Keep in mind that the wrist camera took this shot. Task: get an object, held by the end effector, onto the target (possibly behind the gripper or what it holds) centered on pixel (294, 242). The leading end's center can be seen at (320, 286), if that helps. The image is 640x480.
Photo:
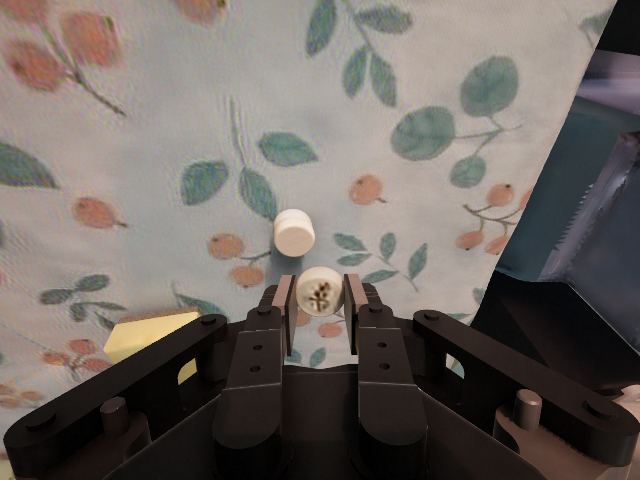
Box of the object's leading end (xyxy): [296, 265, 344, 305]
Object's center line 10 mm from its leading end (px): (320, 297)
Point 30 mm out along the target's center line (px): (296, 277)
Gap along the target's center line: 37.8 mm
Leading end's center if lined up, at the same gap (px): (296, 287)
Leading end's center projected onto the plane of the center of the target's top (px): (314, 241)
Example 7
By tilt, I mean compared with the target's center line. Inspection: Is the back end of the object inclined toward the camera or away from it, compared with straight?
The back end is inclined 12° toward the camera.
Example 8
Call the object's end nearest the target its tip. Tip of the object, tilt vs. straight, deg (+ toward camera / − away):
-12°
